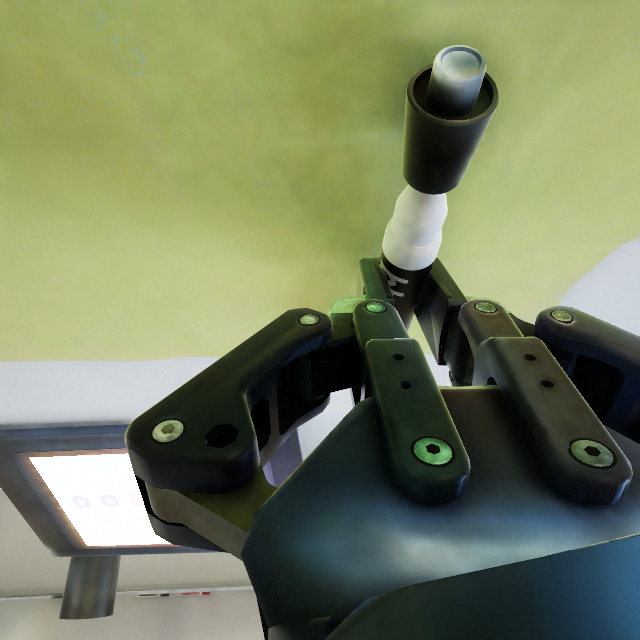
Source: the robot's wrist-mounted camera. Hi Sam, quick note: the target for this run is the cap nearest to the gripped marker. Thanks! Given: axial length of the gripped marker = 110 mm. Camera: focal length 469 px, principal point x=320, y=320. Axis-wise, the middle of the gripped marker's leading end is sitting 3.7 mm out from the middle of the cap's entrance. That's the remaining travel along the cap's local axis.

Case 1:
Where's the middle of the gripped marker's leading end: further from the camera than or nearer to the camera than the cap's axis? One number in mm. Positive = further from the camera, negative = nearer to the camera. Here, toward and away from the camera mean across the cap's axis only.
0
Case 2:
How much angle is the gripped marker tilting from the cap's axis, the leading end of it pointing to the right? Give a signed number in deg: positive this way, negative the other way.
1
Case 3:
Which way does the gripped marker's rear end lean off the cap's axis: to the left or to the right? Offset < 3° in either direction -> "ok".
ok
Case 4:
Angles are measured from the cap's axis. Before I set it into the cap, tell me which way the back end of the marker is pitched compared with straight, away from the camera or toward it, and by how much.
Toward the camera by 4°
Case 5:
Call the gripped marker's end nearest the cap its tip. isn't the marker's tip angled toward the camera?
no
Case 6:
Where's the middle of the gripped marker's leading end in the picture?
x=429, y=181
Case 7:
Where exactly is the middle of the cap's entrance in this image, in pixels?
x=432, y=170
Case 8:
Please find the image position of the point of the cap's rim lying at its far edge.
x=437, y=149
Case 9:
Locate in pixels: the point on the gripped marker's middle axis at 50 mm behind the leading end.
x=398, y=284
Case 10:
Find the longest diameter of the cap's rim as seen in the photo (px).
59 px
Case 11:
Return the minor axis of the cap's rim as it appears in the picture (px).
44 px
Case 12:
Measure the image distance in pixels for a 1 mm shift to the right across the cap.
4.0
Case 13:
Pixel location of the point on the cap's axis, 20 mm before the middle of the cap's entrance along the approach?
x=419, y=219
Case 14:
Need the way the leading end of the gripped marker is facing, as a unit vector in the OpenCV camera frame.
[0.01, -0.47, -0.88]
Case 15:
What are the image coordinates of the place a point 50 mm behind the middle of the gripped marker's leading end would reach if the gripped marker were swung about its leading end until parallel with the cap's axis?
x=404, y=277
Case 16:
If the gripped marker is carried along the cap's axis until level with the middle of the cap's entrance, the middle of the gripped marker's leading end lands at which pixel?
x=432, y=171
